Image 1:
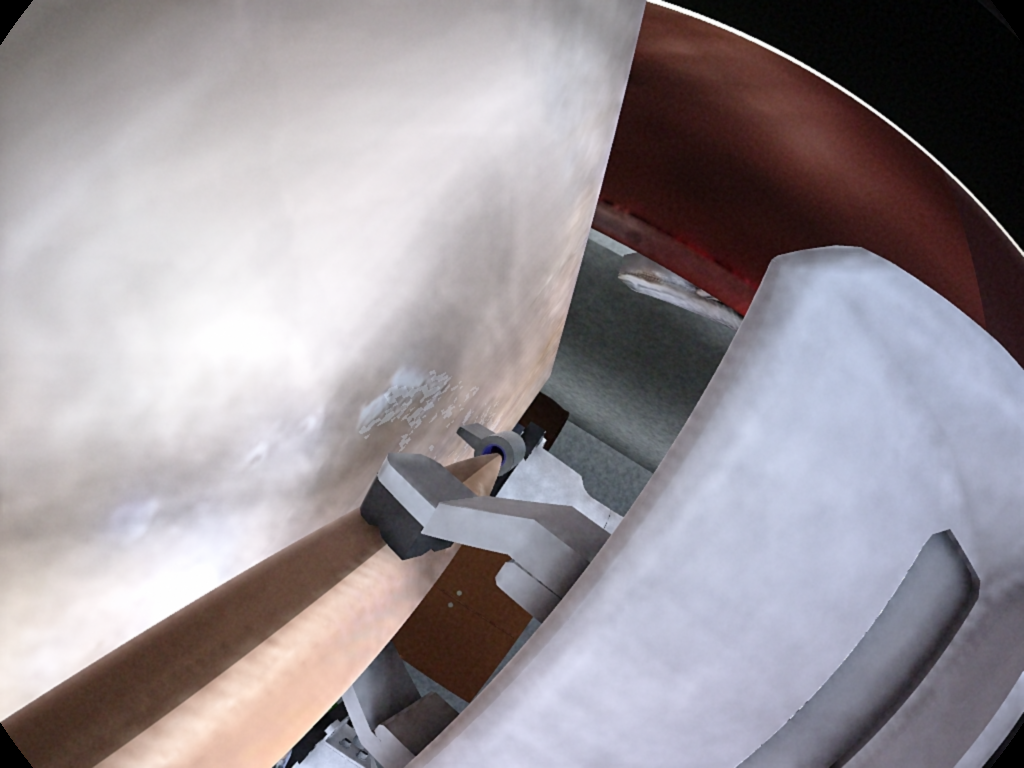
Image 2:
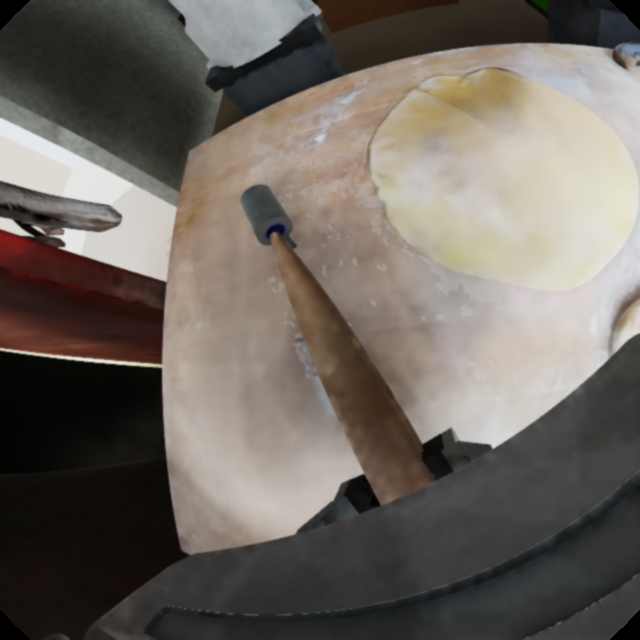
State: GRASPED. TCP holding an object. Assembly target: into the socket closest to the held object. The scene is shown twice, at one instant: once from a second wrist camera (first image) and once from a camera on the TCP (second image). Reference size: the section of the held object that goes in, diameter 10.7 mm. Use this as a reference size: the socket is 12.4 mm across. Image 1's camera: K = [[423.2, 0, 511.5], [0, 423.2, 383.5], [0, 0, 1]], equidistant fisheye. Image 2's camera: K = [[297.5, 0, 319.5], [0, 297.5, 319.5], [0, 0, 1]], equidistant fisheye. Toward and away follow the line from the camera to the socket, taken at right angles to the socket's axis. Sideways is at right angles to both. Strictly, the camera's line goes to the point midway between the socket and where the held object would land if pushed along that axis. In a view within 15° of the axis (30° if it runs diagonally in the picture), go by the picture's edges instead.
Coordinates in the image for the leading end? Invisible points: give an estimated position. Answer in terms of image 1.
x=496, y=458

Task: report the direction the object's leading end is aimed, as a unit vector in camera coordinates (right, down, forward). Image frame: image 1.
[0.16, 0.00, 0.99]

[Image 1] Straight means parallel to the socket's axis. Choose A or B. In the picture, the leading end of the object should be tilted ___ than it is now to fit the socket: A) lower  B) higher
A

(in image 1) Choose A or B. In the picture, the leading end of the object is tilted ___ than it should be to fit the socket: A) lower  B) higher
B

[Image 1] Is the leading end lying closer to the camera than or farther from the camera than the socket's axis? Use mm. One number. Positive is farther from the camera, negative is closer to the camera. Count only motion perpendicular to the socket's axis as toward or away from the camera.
-2

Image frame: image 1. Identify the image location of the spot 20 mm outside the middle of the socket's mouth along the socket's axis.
x=483, y=461

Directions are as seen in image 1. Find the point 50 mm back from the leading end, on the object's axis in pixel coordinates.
x=475, y=477

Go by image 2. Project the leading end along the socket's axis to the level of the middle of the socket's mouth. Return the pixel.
x=272, y=231

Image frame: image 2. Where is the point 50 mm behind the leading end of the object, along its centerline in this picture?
x=307, y=296

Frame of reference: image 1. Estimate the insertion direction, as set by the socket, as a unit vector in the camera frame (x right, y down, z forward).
[0.22, 0.03, 0.98]

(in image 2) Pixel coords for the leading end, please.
x=273, y=234

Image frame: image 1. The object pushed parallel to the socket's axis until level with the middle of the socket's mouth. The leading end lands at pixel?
x=498, y=457

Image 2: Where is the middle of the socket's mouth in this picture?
x=275, y=231

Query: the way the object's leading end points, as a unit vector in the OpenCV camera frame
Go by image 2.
[-0.43, -0.80, 0.42]

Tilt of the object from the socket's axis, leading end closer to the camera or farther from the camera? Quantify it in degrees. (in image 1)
Farther, 2 degrees

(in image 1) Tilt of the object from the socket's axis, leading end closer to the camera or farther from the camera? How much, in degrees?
Farther, 2 degrees

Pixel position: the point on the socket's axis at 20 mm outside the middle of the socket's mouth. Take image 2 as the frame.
x=288, y=254

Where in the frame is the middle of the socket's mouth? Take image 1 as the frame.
x=493, y=456

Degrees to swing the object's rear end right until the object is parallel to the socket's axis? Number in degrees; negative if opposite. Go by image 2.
+1

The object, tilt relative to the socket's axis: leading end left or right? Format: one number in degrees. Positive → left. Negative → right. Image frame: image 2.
-1
